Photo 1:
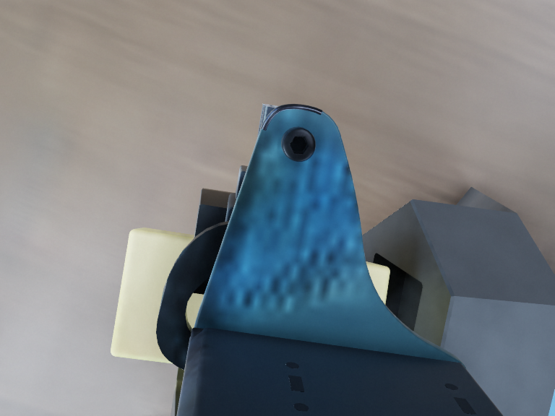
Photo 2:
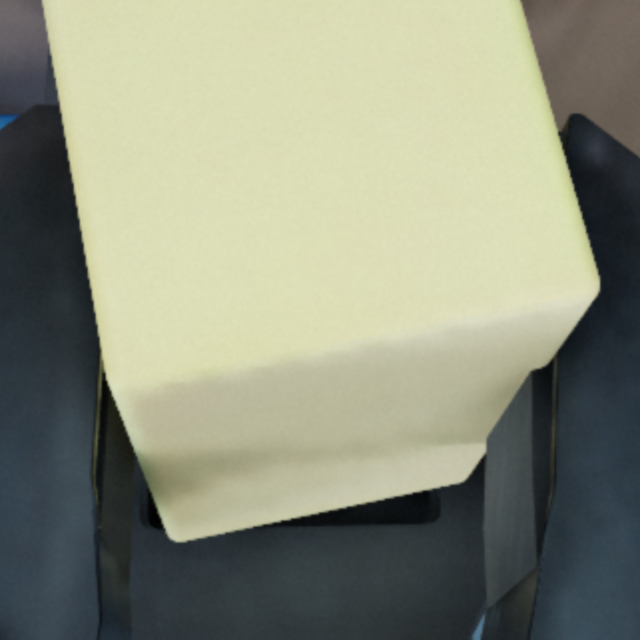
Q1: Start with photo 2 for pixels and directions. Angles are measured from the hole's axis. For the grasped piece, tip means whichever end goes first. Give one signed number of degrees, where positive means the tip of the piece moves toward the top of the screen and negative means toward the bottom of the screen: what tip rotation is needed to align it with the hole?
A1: 8

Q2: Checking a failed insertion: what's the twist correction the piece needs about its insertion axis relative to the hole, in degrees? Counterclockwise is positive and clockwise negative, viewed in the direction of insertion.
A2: -11°
